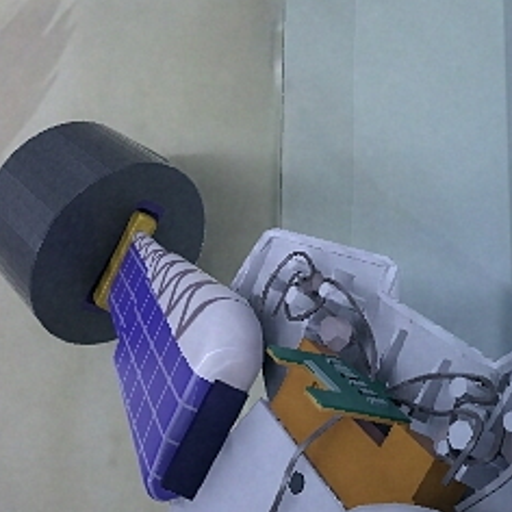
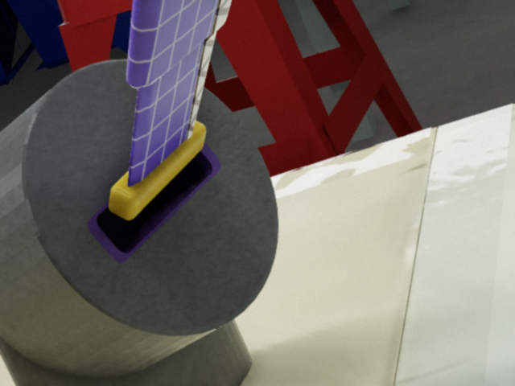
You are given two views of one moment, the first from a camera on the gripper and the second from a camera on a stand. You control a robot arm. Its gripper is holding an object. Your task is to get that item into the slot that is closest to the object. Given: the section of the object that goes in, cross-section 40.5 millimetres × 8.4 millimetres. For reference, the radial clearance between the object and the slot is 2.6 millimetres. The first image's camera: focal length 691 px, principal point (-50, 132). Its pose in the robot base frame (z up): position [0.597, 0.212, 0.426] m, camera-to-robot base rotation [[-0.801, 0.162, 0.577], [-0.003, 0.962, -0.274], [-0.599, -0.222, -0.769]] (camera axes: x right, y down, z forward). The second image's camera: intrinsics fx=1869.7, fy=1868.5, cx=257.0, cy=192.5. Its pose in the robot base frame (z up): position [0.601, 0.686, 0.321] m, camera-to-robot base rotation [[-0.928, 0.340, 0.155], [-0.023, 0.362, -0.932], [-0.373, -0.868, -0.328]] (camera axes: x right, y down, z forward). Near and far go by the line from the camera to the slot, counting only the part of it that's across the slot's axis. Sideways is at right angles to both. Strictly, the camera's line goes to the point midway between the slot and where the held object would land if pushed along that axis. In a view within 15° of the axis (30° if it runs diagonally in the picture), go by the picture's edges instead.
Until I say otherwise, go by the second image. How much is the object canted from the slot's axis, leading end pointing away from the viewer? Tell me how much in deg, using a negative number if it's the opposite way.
1

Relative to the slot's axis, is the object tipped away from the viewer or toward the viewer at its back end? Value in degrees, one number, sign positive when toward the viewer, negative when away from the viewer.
1

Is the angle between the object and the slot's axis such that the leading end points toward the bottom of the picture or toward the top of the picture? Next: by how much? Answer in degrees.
Down, 31 degrees

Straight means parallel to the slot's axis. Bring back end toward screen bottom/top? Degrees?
Toward screen bottom, 31°

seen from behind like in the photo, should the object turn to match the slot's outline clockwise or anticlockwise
clockwise

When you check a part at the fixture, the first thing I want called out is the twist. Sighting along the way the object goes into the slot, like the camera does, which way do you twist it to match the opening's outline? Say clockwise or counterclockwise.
clockwise
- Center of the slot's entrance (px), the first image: (122, 258)
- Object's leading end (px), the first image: (122, 257)
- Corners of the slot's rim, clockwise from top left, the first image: (138, 206), (161, 214), (107, 308), (83, 302)
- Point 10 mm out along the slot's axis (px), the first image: (137, 271)
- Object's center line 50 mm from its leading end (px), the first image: (148, 301)
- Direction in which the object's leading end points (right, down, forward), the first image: [0.07, -0.11, 0.99]
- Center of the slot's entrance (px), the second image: (156, 193)
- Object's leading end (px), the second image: (156, 179)
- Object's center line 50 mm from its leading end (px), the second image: (179, 47)
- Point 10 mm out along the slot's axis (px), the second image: (173, 181)
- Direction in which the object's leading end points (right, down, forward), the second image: [-0.16, 0.71, 0.69]
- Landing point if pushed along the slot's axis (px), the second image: (151, 182)
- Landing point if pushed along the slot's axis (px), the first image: (118, 254)
